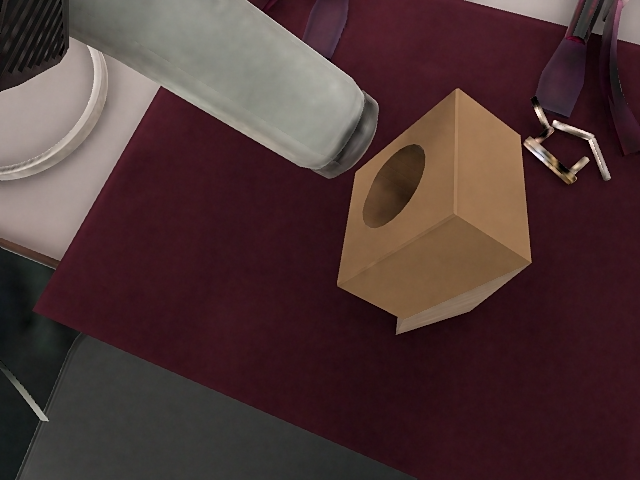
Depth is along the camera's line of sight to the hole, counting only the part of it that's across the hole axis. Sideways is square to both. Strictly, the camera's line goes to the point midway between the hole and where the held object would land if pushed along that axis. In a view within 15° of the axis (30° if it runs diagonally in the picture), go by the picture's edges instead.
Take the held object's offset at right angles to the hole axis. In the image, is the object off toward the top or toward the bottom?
Top
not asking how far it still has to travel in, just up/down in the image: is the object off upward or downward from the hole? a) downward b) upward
b
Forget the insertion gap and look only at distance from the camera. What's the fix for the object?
Move it away from the camera.
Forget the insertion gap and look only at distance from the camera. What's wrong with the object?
Too close to the camera.
